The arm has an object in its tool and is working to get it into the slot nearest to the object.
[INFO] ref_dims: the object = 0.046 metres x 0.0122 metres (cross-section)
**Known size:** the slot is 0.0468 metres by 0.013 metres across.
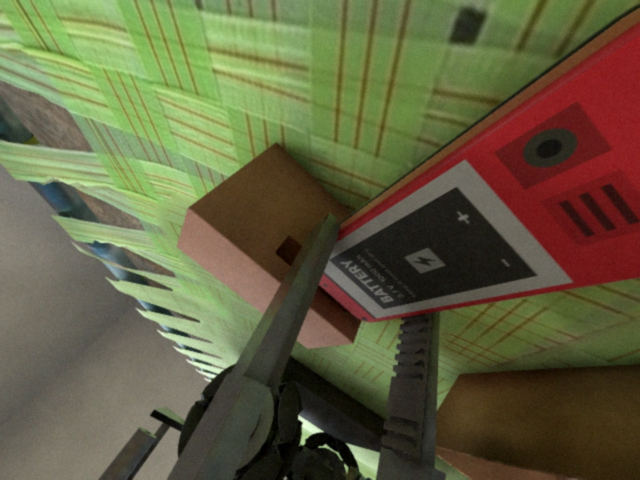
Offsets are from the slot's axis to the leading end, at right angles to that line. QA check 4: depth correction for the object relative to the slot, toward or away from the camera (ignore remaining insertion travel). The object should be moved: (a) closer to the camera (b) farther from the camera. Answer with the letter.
a
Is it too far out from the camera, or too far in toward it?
Too far out from the camera, 4.8 mm.
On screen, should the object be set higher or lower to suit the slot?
higher
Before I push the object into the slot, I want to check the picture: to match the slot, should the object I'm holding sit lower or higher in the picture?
higher
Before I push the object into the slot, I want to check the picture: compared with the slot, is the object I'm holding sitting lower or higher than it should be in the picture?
lower
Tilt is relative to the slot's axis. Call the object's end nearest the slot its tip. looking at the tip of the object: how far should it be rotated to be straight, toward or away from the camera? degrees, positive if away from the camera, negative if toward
-2°
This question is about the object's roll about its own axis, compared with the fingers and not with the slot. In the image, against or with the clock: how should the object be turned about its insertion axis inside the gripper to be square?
against the clock
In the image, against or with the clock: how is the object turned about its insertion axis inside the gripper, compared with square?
with the clock
